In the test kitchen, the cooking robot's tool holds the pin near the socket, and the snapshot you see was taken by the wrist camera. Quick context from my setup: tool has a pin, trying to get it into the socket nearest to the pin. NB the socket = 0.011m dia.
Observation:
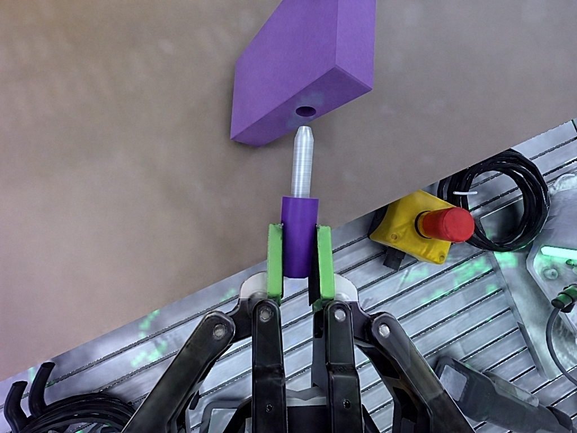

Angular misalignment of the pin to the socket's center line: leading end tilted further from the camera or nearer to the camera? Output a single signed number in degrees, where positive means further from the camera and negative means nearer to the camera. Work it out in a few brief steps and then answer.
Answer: If it were straight, the pin would be seen about 66° from end-on
It's seen about 76° from end-on
Its rear end leans 76 - 66 = 10° further from the camera, so its leading end points nearer to the camera
Answer: -10
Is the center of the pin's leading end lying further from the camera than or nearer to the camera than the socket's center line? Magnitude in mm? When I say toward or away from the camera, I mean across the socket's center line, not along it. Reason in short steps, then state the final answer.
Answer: Leading end at [304, 127], socket at [305, 111]
Gap along the axis ≈ 9.7 mm
Pushed straight in, it lands at [305, 109]
Its miss has a component of 2.4 px nearer to the camera
Scale that way ≈ 0.97 px/mm
Offset = 2.4 / 0.97 = 2.5 mm
Answer: 2.5 mm nearer
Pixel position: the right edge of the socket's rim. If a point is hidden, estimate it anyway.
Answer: [316, 112]
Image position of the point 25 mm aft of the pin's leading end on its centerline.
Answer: [301, 176]
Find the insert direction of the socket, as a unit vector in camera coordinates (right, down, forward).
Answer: [0.06, -1.00, 0.06]
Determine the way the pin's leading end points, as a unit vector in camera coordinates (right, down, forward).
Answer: [0.07, -0.99, -0.11]
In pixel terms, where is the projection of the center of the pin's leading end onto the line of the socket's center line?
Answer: [304, 129]
